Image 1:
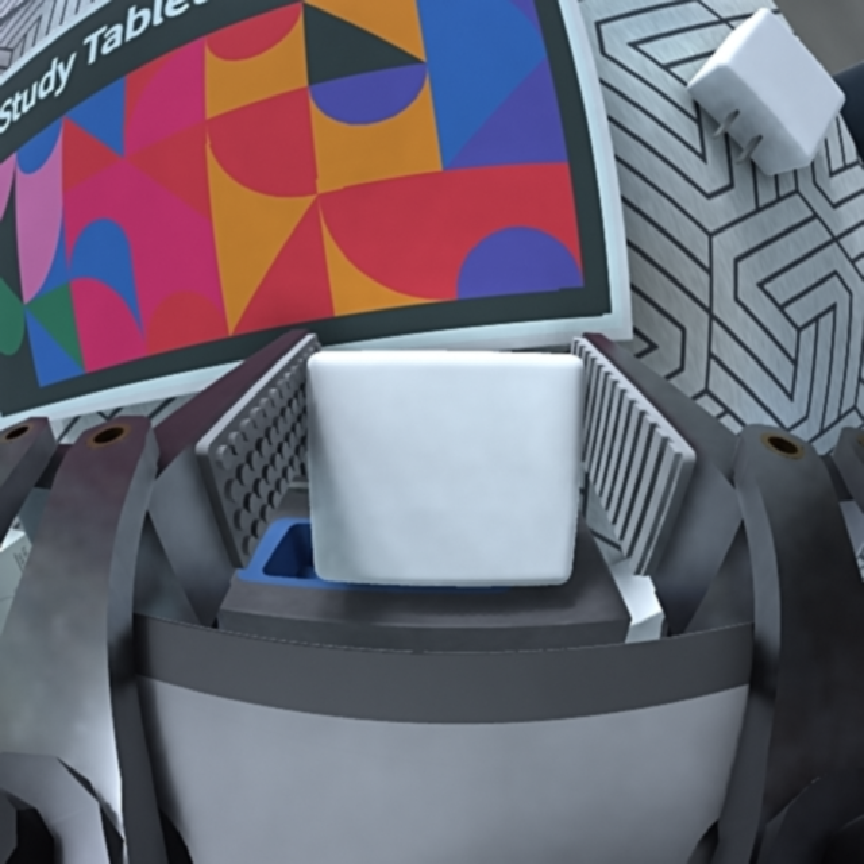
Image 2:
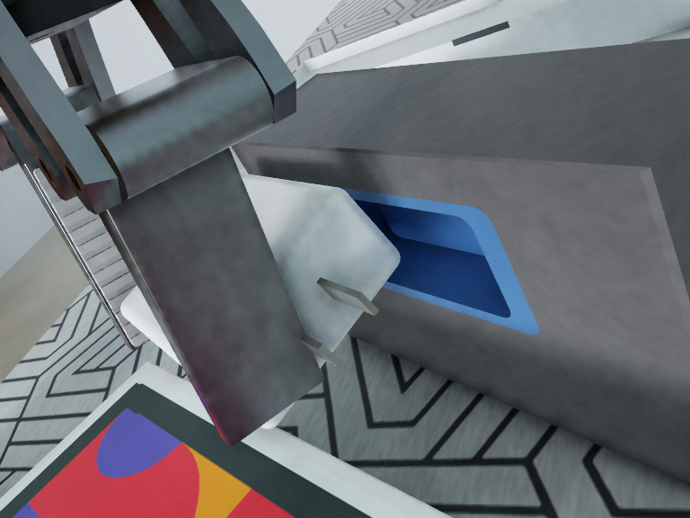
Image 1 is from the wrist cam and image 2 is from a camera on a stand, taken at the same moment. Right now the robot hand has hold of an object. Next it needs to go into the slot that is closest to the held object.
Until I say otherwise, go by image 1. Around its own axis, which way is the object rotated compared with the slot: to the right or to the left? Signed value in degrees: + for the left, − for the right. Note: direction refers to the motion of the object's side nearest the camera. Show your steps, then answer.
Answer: Across its leading end, its midline runs from (328, 561) to (557, 565)
Matched to the slot, that would run from (329, 560) to (558, 566)
So it's rolled about 2° to the right
=> -2
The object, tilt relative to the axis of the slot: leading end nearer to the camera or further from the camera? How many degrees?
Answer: 11° nearer
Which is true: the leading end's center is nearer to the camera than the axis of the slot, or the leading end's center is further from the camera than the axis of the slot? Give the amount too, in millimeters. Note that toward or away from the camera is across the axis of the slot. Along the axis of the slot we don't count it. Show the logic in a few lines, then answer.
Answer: Image 1: leading end at (442, 566), slot at (375, 551)
Image 2: leading end at (313, 208), slot at (401, 249)
Let g be the gap along the axis, d the offset away from image 1's camera, and s the offset to the right in image 1
s ≈ 17.2 mm
In image 1 it looks -5.3 mm out along the axis: 0.83 g + 0.55 d - 0.04 s = -5.3
In image 2 it looks -23.2 mm across the axis (down is positive): 0.91 d - 0.42 s = -23.2
Solving: g = 6.1 mm, d = -17.6 mm
=> 17.6 mm nearer
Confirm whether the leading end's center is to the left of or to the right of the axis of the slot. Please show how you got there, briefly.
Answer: Leading end at (442, 566), slot at (375, 551)
Gap along the axis ≈ 6.1 mm
Pushed straight in, it lands at (443, 586)
Its miss has a component of 64.8 px to the right
Scale that way ≈ 3.76 px/mm
Offset = 64.8 / 3.76 = 17.2 mm
=> Right
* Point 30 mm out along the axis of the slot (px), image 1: (366, 453)
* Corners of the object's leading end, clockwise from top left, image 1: (339, 544), (546, 547), (570, 587), (314, 583)
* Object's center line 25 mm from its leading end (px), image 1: (444, 466)
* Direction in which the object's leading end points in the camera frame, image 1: [-0.01, 0.99, 0.12]
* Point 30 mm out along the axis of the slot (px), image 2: (315, 330)
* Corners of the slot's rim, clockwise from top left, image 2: (308, 191), (467, 217), (515, 321), (355, 271)
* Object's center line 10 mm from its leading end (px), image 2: (289, 238)
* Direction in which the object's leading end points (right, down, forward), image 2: [0.60, -0.77, 0.24]
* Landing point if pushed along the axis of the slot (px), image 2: (330, 194)
